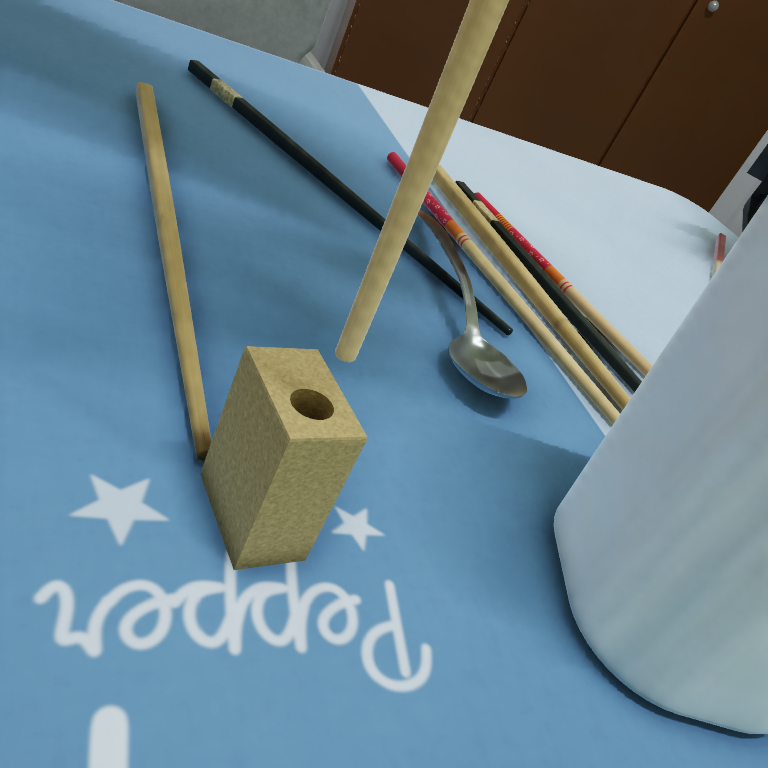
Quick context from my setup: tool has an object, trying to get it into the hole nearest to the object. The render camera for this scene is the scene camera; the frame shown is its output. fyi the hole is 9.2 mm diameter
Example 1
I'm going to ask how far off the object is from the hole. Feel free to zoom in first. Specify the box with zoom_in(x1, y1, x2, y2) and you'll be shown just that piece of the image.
zoom_in(210, 220, 460, 470)
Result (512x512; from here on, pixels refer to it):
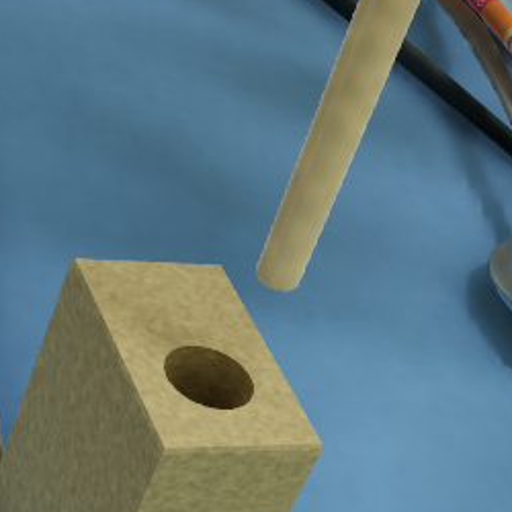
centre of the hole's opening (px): (209, 377)
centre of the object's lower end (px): (275, 280)
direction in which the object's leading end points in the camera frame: [-0.34, 0.75, 0.56]
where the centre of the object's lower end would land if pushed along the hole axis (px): (228, 385)
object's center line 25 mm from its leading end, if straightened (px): (380, 48)
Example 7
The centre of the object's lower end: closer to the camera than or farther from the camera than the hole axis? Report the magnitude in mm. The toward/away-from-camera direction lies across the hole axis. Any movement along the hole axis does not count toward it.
0 mm
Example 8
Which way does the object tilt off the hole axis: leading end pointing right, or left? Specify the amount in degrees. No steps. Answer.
right, 2°
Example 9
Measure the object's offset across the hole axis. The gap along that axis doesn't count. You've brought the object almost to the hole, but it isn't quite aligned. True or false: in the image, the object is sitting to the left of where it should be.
False
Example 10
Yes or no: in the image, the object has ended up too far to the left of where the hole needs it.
No
